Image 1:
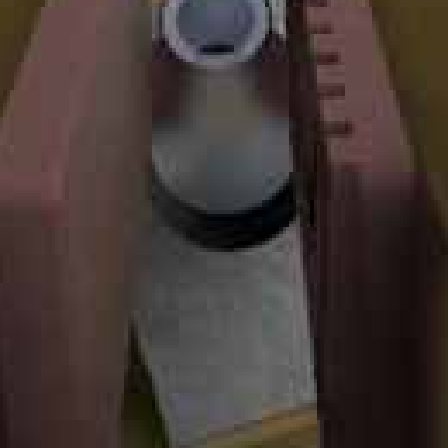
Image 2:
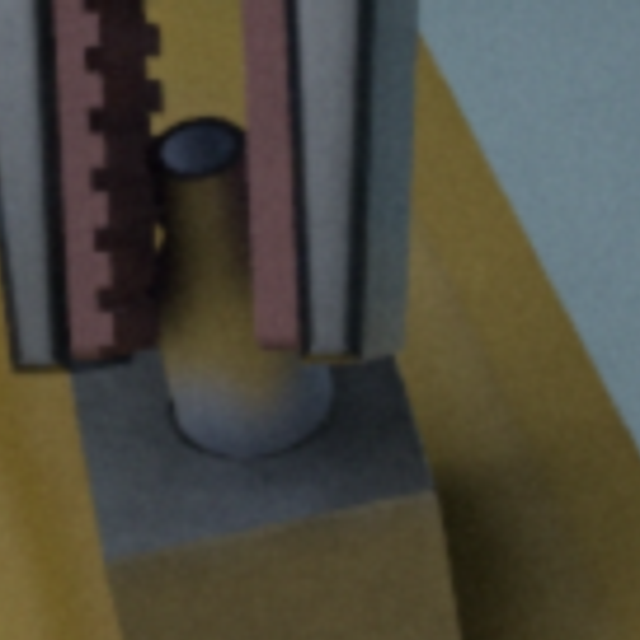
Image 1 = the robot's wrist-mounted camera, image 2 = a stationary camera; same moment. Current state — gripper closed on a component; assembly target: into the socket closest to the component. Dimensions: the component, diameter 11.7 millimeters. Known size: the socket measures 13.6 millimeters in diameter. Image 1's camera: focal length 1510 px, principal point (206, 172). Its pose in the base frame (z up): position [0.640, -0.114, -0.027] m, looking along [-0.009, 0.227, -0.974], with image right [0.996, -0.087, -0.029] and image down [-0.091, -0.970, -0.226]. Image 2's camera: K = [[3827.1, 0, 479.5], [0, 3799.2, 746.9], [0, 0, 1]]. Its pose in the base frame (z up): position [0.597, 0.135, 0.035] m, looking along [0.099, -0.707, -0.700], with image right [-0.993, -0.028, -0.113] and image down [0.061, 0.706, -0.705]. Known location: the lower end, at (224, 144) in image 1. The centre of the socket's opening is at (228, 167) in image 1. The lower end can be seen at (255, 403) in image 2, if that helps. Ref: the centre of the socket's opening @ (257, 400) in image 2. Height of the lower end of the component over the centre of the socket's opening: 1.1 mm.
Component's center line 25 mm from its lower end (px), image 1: (215, 19)
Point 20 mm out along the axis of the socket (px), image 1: (223, 99)
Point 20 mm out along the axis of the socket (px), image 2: (214, 186)
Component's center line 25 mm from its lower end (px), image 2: (197, 148)
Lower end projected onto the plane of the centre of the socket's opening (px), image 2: (257, 414)
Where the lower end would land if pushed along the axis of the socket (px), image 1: (224, 147)
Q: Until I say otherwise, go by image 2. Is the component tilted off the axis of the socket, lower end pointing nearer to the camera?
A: No
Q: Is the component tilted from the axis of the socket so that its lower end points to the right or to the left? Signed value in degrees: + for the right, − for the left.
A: 1
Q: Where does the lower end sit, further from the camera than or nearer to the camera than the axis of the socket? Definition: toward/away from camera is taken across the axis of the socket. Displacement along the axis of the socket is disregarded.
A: Nearer
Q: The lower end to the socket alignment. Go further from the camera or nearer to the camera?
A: Further
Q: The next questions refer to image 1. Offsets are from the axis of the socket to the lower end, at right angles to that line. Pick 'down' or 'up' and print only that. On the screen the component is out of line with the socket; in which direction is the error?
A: up
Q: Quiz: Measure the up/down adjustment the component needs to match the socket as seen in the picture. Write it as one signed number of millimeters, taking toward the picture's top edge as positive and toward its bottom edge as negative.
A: -1.7 mm
